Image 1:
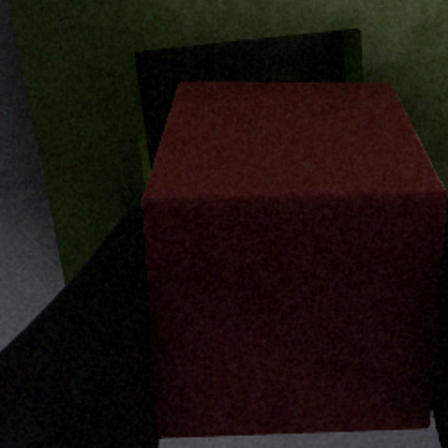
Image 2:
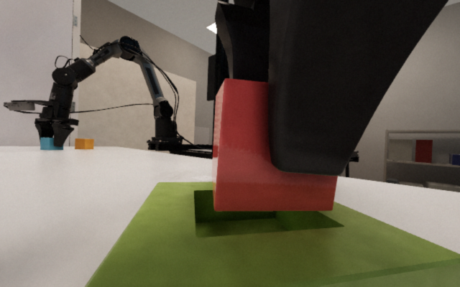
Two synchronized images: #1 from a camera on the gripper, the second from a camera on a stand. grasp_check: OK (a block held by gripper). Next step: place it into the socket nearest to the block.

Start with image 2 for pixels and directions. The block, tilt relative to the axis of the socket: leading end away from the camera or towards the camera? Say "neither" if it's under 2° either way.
Away
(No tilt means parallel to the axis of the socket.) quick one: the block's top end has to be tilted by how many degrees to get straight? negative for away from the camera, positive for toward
-6.6°
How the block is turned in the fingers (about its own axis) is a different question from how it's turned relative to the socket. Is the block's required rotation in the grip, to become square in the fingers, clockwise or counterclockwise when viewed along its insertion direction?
Counterclockwise
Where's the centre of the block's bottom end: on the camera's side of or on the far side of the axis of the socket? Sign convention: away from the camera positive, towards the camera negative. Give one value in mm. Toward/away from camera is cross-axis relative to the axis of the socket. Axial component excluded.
6
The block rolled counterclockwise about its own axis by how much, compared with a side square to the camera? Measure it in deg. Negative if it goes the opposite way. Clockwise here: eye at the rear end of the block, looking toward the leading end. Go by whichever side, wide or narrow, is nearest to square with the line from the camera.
18.6
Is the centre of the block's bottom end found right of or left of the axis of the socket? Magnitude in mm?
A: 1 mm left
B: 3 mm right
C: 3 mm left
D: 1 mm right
B
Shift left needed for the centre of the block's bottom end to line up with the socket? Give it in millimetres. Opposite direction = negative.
3
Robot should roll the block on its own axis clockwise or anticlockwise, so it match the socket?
anticlockwise
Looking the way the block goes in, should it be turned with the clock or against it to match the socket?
Against it
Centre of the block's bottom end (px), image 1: x=285, y=177
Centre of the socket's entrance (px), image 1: x=256, y=146
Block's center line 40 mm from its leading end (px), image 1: x=296, y=320
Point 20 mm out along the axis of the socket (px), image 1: x=270, y=197
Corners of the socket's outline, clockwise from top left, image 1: x=124, y=53, x=360, y=24, x=371, y=227, x=156, y=263
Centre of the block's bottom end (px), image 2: x=258, y=188
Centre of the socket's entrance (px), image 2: x=251, y=204
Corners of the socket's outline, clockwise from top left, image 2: x=192, y=190, x=276, y=188, x=345, y=226, x=196, y=238
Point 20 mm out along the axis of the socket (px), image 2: x=253, y=154
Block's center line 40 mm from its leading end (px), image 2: x=267, y=93
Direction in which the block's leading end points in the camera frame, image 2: [-0.07, 0.99, 0.13]
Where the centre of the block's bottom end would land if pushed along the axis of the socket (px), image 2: x=258, y=200
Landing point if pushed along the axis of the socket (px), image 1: x=281, y=165
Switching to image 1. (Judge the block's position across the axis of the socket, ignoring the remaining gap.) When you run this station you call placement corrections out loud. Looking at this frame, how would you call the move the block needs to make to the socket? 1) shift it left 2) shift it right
1
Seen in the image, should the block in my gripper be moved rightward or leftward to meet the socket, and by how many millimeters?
Leftward, 4 mm
